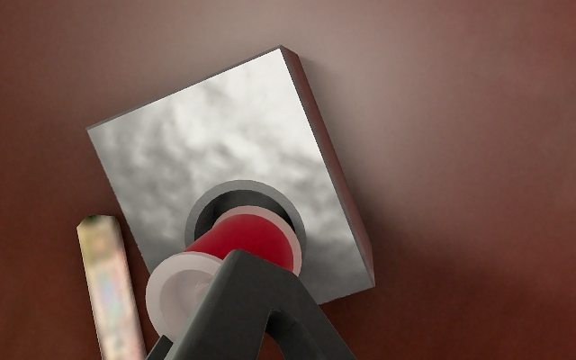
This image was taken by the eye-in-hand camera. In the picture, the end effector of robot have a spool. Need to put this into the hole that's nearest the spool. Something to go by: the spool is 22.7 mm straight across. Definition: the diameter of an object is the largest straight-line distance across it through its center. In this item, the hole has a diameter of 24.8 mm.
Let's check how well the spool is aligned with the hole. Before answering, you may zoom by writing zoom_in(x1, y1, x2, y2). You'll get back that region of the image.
zoom_in(110, 90, 380, 360)
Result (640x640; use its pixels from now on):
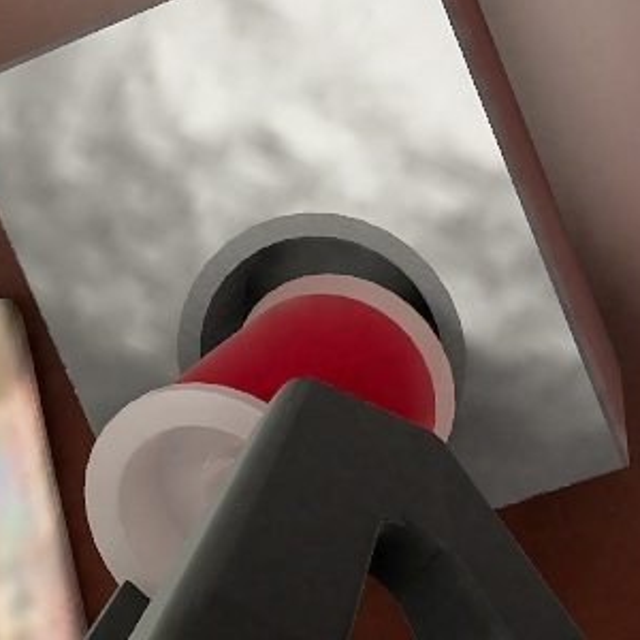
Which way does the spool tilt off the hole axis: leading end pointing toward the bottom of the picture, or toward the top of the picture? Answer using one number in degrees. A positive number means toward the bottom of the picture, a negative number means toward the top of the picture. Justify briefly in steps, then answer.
Leading end at [345, 383]
10 mm back along its center line: [303, 427]
If it were straight, that would be at [324, 416]
The difference has a component of 12.9 px toward the bottom of the picture
At about 10.74 px/mm, that's 12.9 / 10.74 = 1.2 mm
Its tail end leans asin(1.2 / 10) = 7° that way, so its leading end points toward the top of the picture
Final answer: -7
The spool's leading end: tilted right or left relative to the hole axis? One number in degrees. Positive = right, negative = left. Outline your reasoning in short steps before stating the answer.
Leading end at [345, 383]
10 mm back along its center line: [303, 427]
If it were straight, that would be at [324, 416]
The difference has a component of 21.5 px left
At about 11.01 px/mm, that's 21.5 / 11.01 = 2.0 mm
Its tail end leans asin(2.0 / 10) = 12° that way, so its leading end points right
Final answer: 12
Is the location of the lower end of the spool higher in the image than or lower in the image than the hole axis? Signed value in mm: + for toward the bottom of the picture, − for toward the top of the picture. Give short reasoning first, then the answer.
Leading end at [345, 383], hole at [319, 357]
Gap along the axis ≈ 4.9 mm
Pushed straight in, it lands at [354, 368]
Its miss has a component of 9.7 px toward the bottom of the picture
Scale that way ≈ 9.61 px/mm
Offset = 9.7 / 9.61 = 1.0 mm
Final answer: 1.0
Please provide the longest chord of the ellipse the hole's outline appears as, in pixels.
248 px
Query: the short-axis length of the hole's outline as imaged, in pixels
233 px
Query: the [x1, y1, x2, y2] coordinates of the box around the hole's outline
[200, 236, 442, 474]
